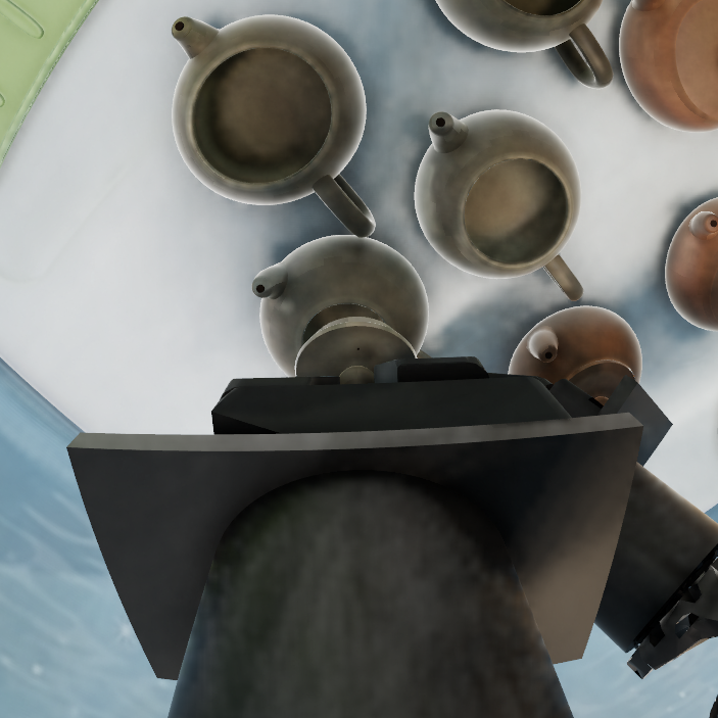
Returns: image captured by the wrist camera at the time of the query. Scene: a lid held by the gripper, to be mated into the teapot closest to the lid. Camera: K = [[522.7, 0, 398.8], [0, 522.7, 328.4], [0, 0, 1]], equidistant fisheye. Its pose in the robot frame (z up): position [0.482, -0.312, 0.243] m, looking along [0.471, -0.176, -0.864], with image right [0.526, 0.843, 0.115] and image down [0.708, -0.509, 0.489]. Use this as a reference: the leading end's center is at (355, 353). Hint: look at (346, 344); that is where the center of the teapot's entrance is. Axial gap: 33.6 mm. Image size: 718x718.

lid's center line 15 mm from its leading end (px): (357, 381)
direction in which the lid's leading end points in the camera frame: [-0.09, -0.63, 0.77]
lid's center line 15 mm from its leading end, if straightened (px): (357, 376)
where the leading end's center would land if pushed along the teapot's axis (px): (352, 312)
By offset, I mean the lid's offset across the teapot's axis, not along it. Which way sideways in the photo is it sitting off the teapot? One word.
right
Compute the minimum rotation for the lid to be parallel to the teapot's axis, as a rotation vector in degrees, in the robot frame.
[-6, -8, 0]
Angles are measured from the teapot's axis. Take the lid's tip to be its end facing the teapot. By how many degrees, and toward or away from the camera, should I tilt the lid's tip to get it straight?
10 degrees, away from the camera.
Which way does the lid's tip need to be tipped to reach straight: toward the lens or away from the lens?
Away from the lens, by 10°.
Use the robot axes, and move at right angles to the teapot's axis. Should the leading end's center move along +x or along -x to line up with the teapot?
+x
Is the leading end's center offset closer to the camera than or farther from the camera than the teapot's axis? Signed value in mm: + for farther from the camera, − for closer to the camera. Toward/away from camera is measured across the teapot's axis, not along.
-16
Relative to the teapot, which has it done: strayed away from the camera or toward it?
toward
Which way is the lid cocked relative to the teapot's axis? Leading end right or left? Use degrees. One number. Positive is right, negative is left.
1
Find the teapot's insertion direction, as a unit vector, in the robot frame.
[0.00, 0.00, -1.00]
